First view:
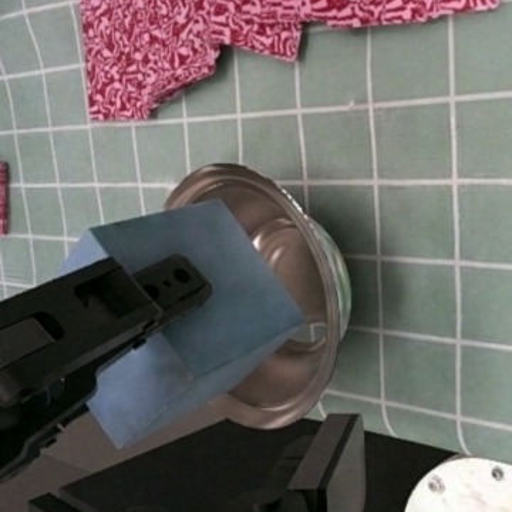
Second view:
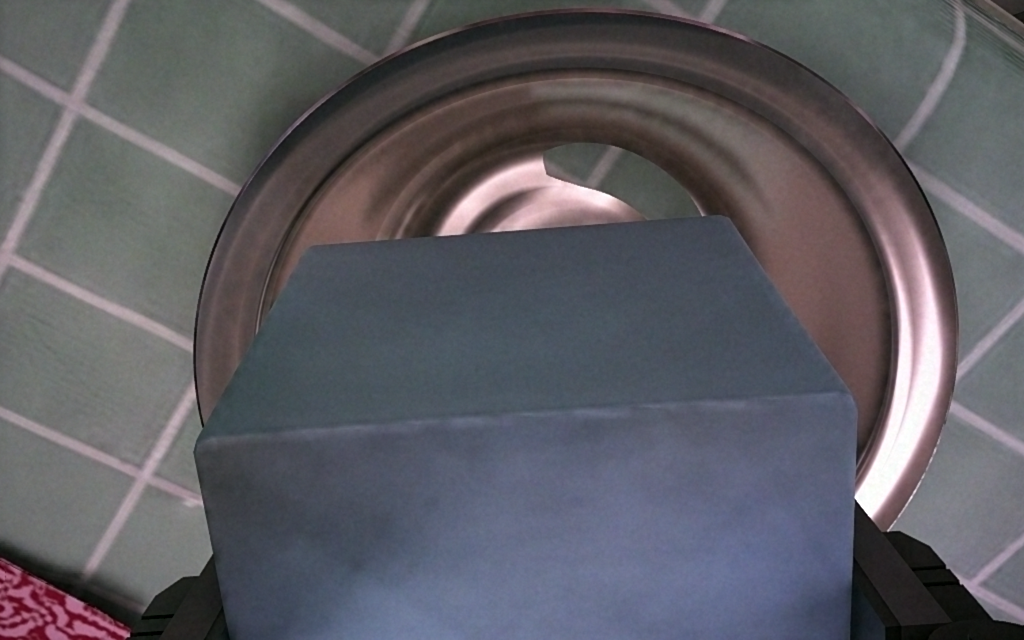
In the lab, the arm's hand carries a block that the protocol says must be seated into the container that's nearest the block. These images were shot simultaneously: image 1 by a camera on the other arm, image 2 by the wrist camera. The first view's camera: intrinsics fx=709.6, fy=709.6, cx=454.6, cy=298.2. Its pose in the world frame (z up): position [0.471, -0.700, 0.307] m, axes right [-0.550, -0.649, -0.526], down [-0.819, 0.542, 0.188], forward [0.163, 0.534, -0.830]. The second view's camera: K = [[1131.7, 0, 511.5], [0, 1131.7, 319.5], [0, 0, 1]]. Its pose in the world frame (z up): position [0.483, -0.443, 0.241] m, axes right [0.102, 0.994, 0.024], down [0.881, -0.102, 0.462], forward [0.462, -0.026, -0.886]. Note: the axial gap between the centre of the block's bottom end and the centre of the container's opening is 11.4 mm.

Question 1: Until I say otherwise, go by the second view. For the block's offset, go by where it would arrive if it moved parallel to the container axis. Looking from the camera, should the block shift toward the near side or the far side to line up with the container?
Far side

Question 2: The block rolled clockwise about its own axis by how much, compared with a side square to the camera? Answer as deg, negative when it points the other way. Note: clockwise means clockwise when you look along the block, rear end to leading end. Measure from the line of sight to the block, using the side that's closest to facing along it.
-0.9

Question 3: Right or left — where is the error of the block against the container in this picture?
Left

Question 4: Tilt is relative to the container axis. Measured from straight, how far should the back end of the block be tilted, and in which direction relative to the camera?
7.0°, away from the camera
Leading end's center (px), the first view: (227, 296)
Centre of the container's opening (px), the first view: (236, 300)
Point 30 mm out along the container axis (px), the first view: (186, 312)
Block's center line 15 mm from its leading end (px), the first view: (204, 306)
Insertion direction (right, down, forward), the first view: [0.53, -0.19, 0.83]
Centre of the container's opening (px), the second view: (578, 394)
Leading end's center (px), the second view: (532, 430)
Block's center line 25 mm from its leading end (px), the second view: (537, 506)
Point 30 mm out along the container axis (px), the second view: (593, 496)
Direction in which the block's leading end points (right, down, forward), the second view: [-0.01, -0.35, 0.94]
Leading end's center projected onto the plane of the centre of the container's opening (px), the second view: (530, 395)
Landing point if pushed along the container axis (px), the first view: (245, 292)

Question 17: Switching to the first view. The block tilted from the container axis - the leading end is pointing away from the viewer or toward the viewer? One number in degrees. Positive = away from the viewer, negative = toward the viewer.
3.1

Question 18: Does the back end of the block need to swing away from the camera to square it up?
Yes

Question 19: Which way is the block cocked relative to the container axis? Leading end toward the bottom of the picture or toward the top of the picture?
Up

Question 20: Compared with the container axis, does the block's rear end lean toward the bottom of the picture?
Yes
